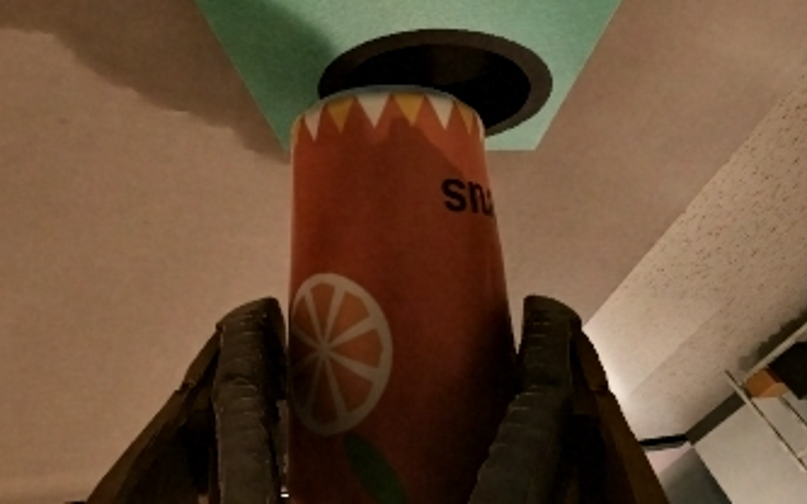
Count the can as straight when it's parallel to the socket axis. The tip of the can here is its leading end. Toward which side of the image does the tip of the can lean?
Left

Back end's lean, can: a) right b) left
a

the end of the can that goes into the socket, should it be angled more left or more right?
right

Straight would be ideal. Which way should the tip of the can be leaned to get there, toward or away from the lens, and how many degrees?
Away from the lens, 5°

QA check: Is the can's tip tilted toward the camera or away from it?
The tip is tilted 5° toward the camera.

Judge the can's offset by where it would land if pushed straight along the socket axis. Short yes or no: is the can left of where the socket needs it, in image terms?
Yes

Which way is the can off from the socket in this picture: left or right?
left

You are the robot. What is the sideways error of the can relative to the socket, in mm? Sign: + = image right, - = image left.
-17.7 mm
